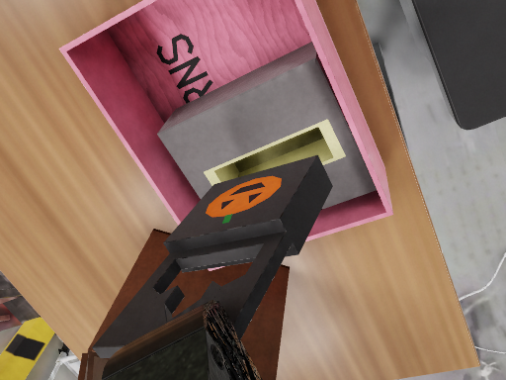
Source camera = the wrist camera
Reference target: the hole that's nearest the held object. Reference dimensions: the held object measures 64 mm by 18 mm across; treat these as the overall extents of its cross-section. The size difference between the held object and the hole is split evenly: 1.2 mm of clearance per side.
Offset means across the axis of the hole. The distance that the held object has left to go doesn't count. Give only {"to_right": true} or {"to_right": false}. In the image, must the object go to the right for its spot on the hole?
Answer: {"to_right": false}
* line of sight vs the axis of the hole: 29 deg
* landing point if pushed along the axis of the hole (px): (276, 157)
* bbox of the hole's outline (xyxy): [213, 126, 333, 198]
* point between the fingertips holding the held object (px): (211, 323)
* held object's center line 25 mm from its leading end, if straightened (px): (263, 212)
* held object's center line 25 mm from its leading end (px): (250, 213)

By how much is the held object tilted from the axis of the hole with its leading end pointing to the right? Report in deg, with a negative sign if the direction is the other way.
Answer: 14

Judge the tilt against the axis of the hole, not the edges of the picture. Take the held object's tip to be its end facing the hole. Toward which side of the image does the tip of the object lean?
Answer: Right

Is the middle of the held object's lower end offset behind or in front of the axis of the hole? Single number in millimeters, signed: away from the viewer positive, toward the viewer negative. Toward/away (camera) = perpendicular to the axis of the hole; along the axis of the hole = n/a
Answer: -5

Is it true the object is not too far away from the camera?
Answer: Yes

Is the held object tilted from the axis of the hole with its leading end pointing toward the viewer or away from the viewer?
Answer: toward

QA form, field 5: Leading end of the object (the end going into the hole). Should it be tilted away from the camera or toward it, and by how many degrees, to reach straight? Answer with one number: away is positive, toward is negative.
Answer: 6°
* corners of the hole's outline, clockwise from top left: (213, 170), (318, 126), (333, 157), (231, 198)
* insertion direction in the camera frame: [0.14, -0.52, 0.84]
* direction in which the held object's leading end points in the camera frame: [0.39, -0.53, 0.76]
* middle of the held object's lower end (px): (269, 185)
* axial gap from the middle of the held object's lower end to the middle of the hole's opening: 30 mm
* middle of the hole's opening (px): (272, 164)
